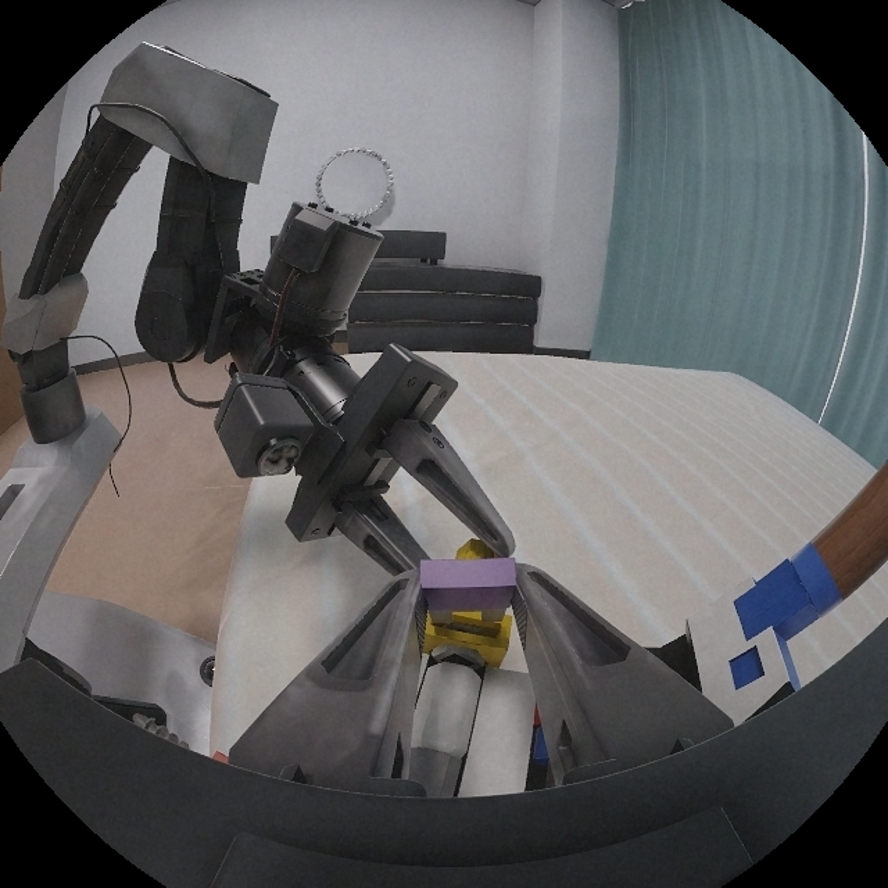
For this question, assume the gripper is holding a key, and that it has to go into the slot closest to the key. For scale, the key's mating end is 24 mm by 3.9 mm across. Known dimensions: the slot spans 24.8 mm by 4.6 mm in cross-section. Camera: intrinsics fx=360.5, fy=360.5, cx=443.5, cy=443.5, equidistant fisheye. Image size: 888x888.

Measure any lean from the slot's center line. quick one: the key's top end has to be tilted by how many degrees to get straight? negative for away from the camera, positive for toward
-16°

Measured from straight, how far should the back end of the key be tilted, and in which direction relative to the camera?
16°, away from the camera

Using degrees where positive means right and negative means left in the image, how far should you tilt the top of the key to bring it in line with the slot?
3°

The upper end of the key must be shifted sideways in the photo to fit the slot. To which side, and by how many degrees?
Right, 3°

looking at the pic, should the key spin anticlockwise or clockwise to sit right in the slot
clockwise
